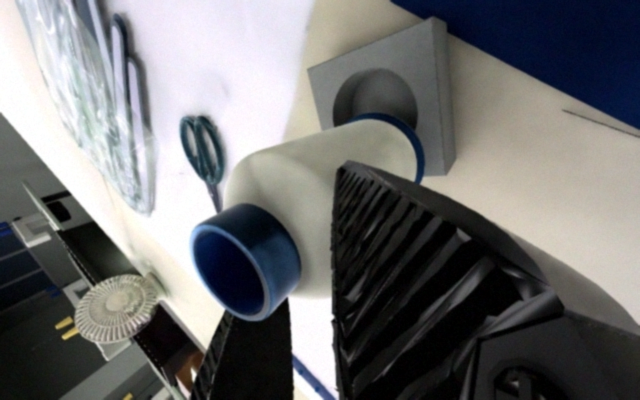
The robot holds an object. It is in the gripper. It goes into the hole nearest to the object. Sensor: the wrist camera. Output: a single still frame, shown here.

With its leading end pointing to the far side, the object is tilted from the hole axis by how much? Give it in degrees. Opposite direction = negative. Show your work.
If it were straight, the object would be seen about 30° from end-on
It's seen about 23° from end-on
Its tail end leans 30 - 23 = 7° to the near side, so its leading end points to the far side
So: 7
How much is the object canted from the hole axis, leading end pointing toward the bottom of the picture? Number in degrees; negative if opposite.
0
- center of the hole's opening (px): (370, 118)
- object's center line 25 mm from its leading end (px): (358, 175)
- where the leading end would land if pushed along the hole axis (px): (387, 152)
